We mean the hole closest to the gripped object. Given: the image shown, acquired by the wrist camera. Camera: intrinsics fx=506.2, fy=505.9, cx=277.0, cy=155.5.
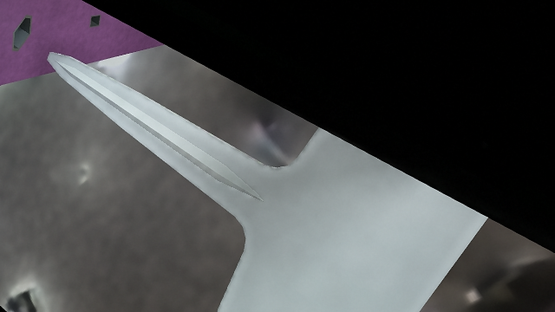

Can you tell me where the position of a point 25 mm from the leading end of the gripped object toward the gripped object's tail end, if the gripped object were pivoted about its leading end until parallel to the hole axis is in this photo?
(126, 109)

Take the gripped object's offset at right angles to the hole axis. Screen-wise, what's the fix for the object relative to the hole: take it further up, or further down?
Take it further up on the screen.

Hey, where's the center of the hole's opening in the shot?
(22, 33)

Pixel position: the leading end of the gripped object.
(49, 55)

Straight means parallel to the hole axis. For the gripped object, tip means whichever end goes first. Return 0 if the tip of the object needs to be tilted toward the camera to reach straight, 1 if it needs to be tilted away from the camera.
1

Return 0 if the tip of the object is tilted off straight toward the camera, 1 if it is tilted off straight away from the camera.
0

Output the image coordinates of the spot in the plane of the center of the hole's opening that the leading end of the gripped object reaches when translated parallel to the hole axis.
(34, 45)

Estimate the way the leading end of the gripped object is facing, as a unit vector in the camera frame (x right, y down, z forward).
[-0.82, -0.53, 0.21]

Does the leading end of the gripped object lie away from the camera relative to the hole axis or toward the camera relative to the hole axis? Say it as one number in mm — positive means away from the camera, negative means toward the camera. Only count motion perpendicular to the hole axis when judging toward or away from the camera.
+5.0

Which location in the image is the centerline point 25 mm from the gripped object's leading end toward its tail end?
(131, 110)

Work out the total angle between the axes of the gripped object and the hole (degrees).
4
